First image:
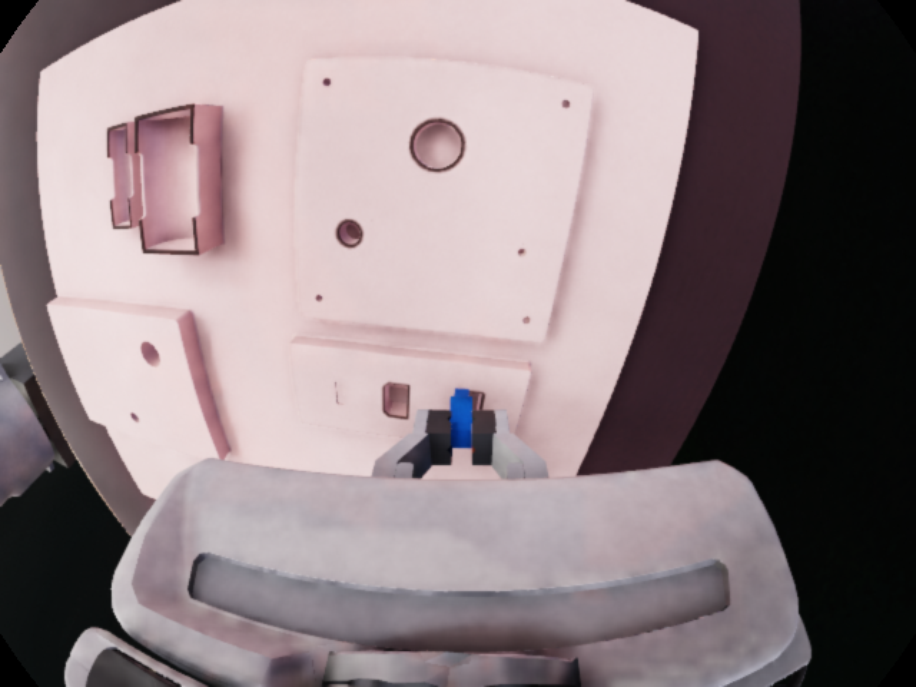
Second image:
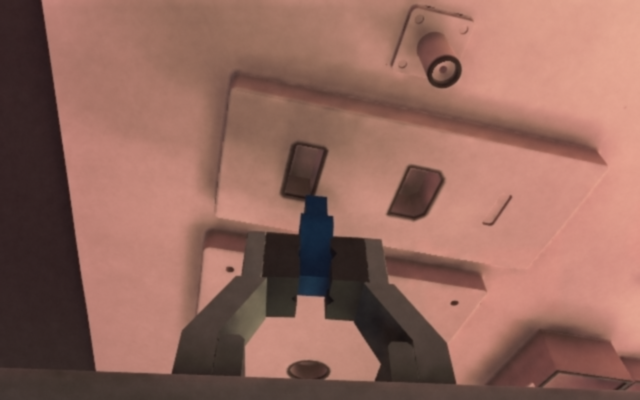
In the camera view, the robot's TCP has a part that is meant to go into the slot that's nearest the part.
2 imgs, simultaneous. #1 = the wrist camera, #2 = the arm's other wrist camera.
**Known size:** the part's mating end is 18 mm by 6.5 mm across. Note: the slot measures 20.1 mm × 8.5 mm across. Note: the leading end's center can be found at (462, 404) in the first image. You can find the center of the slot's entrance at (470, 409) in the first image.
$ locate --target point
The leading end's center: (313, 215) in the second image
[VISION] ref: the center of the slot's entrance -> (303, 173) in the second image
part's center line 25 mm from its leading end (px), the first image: (460, 439)
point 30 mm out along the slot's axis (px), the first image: (471, 452)
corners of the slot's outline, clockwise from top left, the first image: (464, 392), (482, 394), (476, 425), (459, 423)
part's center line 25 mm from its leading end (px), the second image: (313, 284)
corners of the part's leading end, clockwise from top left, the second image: (305, 195), (327, 196), (321, 234), (301, 233)
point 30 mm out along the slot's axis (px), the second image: (300, 245)
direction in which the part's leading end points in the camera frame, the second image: [-0.01, -0.72, 0.69]
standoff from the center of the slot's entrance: 0.84 cm
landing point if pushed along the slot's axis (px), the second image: (314, 197)
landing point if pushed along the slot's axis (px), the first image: (462, 393)
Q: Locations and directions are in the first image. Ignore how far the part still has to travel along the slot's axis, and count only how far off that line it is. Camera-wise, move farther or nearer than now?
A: Farther
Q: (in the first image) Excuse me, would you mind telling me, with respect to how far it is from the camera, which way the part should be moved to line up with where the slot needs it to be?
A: Farther from the camera
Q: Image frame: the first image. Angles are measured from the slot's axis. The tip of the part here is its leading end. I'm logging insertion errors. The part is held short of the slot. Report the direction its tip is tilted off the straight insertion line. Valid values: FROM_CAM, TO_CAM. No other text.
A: FROM_CAM
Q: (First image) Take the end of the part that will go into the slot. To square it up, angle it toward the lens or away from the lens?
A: Toward the lens
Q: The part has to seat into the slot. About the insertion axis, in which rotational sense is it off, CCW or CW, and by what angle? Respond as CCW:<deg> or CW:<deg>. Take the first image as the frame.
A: CCW:8
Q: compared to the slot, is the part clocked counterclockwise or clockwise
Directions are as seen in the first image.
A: counterclockwise
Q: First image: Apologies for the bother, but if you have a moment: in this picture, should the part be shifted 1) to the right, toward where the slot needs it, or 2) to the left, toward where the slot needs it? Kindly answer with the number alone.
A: 1
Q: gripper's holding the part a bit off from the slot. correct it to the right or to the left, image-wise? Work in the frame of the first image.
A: to the right
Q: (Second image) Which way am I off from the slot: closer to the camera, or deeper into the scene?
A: Deeper into the scene.
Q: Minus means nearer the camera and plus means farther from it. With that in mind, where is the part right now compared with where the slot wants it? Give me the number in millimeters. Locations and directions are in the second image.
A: +9.8 mm
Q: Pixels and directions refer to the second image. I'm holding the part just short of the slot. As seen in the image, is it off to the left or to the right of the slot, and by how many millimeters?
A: To the right, 3.5 mm
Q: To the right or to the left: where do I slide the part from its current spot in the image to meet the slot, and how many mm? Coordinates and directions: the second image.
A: To the left, 3.5 mm
